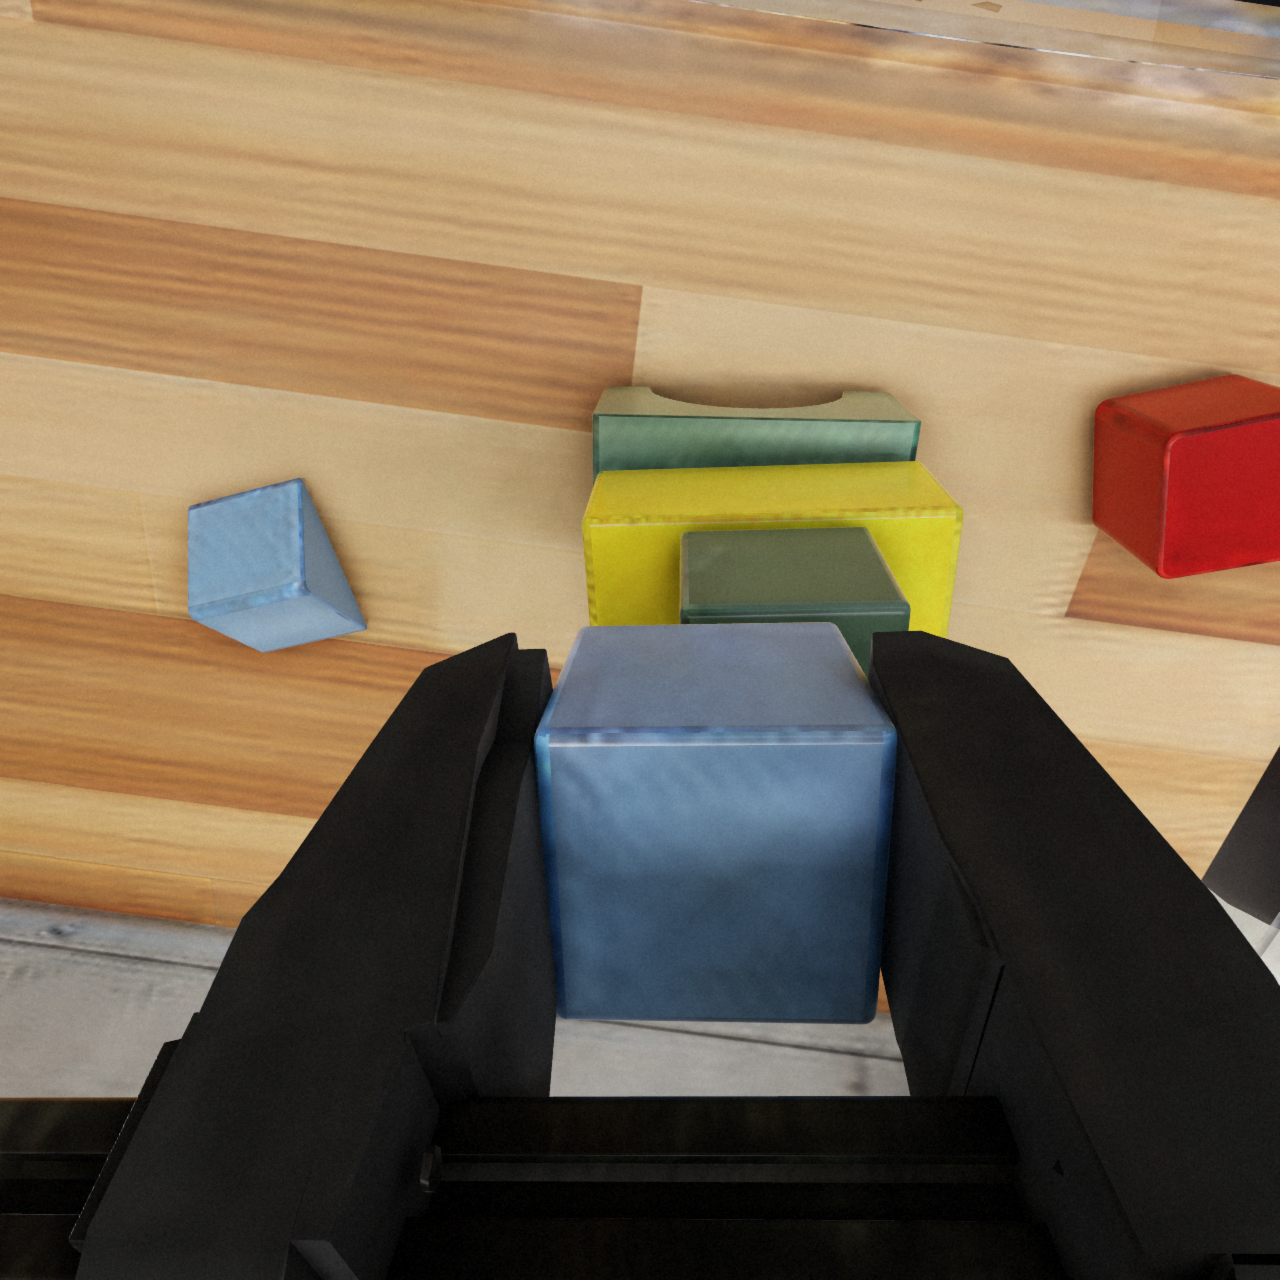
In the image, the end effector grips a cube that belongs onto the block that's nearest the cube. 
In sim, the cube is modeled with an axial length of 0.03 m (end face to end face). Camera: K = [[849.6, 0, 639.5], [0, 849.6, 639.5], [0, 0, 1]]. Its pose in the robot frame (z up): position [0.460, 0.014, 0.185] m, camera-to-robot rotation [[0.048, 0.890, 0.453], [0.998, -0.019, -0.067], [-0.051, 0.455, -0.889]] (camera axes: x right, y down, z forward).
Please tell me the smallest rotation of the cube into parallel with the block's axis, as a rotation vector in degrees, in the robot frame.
[0, 9, 0]

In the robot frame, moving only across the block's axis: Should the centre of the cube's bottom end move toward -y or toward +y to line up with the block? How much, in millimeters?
12 mm +y

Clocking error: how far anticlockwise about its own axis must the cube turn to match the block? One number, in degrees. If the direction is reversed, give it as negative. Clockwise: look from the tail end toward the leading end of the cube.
1

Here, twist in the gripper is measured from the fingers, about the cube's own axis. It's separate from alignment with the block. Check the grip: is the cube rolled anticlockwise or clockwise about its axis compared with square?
clockwise

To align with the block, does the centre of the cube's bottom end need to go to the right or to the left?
right

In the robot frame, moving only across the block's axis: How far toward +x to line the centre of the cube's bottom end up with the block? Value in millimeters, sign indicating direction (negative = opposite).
4

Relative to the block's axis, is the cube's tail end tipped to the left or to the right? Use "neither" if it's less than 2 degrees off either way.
neither

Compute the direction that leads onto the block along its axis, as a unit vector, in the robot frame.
[0.00, 0.00, -1.00]

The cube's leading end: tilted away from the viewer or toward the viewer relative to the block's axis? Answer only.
away

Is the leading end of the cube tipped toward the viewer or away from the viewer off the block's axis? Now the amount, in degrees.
9 degrees away

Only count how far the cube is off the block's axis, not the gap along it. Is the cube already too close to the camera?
Yes

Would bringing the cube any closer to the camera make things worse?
Yes
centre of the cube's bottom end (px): [706, 738]
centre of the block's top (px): [791, 706]
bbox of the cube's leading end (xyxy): [577, 619, 837, 846]
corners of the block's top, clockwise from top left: [678, 608], [915, 603], [894, 795], [684, 796]
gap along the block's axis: 14 mm
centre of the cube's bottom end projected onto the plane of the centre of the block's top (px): [704, 678]
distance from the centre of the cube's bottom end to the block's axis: 12 mm
